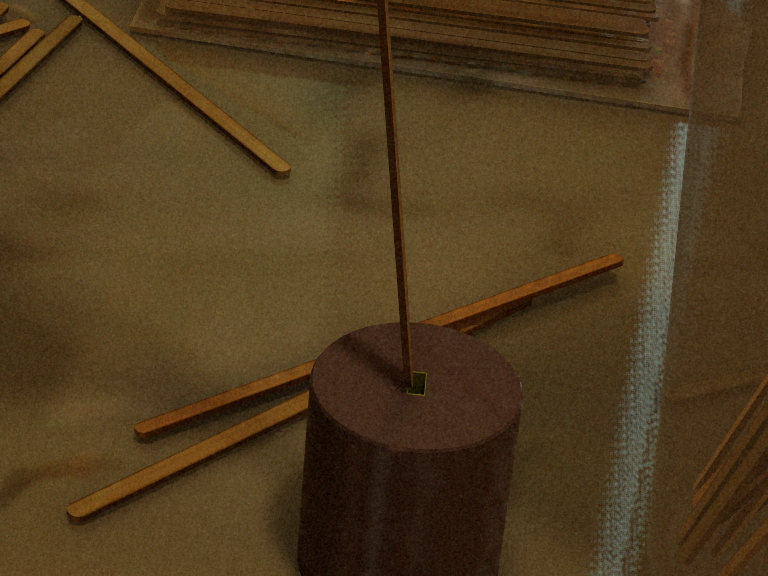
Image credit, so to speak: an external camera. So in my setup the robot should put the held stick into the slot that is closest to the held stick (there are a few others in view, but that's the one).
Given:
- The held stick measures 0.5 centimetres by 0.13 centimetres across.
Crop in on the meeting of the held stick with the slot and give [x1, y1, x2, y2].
[330, 230, 500, 400]
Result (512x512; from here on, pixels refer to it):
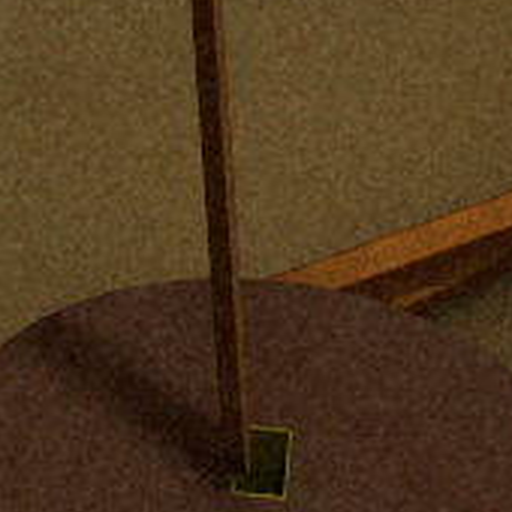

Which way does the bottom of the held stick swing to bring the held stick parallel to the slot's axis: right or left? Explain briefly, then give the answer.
Bottom at [239, 467]
30 mm back along its center line: [210, 59]
If it were straight, that would be at [281, 73]
The difference has a component of 72.0 px left
At about 16.49 px/mm, that's 72.0 / 16.49 = 4.4 mm
Its tail end leans asin(4.4 / 30) = 8° that way, so its bottom points right
Answer: Left

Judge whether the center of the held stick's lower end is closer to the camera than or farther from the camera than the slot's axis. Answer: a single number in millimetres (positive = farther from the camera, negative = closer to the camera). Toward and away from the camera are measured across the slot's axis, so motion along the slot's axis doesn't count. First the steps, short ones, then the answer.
Bottom at [239, 467], slot at [262, 461]
Gap along the axis ≈ 0.3 mm
Pushed straight in, it lands at [238, 471]
Its miss has a component of 12.1 px closer to the camera
Scale that way ≈ 9.48 px/mm
Offset = 12.1 / 9.48 = 1.3 mm
Answer: -1.3

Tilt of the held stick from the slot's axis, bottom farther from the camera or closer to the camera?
Closer

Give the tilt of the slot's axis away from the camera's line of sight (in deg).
53

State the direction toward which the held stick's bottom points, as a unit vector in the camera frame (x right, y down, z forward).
[0.06, 0.85, 0.52]

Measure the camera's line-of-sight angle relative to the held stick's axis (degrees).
56
